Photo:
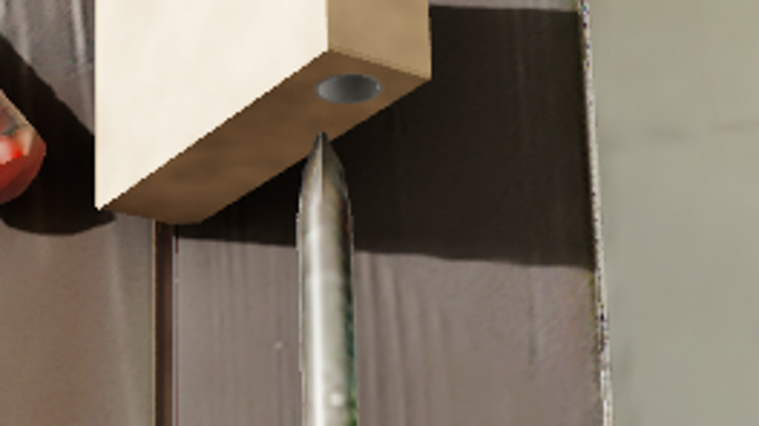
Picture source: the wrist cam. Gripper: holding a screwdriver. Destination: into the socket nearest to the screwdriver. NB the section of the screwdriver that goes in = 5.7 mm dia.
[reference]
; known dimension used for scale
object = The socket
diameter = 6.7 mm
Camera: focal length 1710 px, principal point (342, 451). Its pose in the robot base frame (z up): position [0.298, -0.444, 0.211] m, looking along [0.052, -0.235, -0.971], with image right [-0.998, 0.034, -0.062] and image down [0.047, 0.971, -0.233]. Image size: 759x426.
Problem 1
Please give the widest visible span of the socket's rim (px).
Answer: 61
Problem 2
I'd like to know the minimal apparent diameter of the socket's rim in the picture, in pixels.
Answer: 27
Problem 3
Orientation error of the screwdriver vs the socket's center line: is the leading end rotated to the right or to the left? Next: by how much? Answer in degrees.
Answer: 0°
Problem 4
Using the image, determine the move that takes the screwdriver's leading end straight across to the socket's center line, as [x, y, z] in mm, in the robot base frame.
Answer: [-3.0, 0.0, -1.8]
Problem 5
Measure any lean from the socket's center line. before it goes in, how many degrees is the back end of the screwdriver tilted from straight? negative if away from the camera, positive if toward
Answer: +4°
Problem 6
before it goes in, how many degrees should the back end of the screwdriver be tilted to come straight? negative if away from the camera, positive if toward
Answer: -4°
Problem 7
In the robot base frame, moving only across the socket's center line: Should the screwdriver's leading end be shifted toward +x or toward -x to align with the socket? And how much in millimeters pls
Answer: 3 mm -x
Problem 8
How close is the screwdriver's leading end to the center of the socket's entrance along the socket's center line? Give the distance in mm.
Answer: 6 mm
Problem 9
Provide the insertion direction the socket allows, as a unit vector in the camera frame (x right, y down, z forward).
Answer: [-0.03, -0.97, 0.23]
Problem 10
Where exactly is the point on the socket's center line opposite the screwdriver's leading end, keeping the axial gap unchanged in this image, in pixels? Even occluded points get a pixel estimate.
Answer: (350, 138)
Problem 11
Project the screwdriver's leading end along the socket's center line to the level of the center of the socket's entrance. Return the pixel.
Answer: (320, 83)
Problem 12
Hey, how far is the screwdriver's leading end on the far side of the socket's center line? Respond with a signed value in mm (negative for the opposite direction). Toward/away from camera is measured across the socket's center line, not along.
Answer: -2
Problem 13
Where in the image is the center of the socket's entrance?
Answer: (348, 89)
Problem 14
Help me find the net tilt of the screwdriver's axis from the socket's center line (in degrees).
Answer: 4
